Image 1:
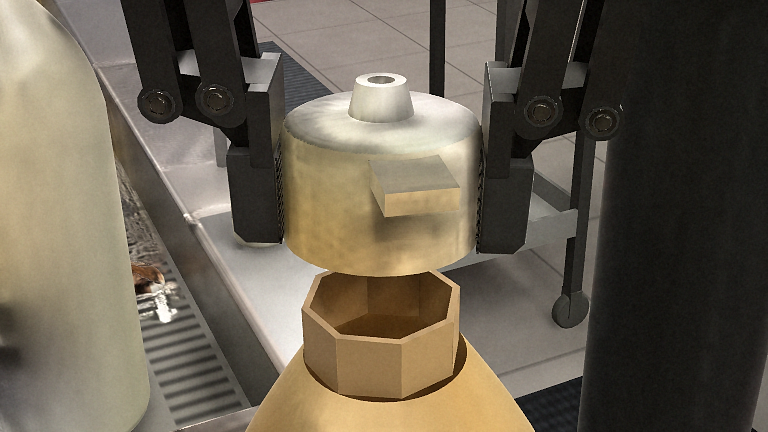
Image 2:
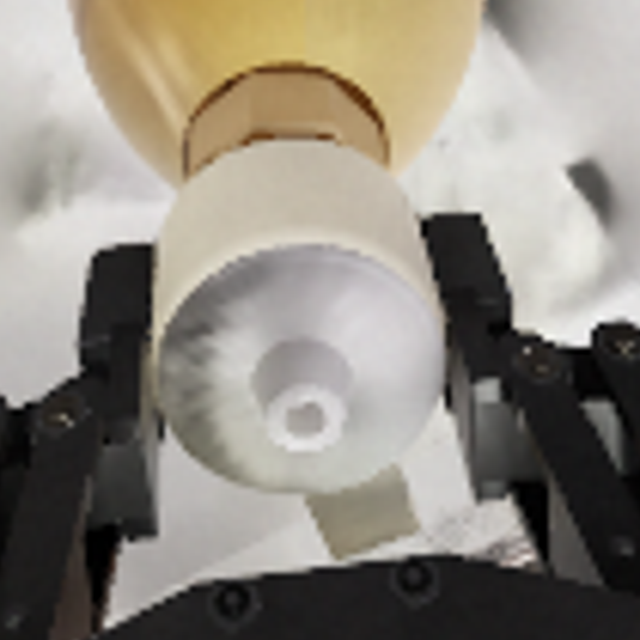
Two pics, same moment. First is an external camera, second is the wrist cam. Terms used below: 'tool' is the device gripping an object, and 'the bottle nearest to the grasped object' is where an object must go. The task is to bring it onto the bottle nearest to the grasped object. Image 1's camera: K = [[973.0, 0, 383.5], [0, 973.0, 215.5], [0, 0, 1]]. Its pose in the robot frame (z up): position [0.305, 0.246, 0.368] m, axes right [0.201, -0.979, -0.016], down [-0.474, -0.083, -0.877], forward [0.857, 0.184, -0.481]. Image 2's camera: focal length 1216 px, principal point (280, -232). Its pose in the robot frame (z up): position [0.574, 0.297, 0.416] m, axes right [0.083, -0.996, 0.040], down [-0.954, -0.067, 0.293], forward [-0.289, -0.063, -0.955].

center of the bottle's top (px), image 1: (382, 297)
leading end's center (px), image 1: (381, 236)
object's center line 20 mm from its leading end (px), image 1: (380, 136)
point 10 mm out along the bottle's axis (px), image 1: (381, 253)
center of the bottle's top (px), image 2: (287, 208)
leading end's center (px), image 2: (290, 254)
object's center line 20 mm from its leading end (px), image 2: (298, 352)
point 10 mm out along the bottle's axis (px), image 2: (290, 254)
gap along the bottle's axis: 12.5 mm
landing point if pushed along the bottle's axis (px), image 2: (286, 197)
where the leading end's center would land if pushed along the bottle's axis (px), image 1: (382, 291)

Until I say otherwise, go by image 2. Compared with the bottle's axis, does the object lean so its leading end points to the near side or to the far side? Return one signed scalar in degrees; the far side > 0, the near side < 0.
5.0

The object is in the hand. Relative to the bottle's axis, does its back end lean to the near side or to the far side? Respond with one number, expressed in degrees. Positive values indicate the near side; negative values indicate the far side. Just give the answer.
5.0

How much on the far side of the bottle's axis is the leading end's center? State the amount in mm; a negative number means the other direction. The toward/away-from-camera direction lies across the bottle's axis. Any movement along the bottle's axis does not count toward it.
-1.9
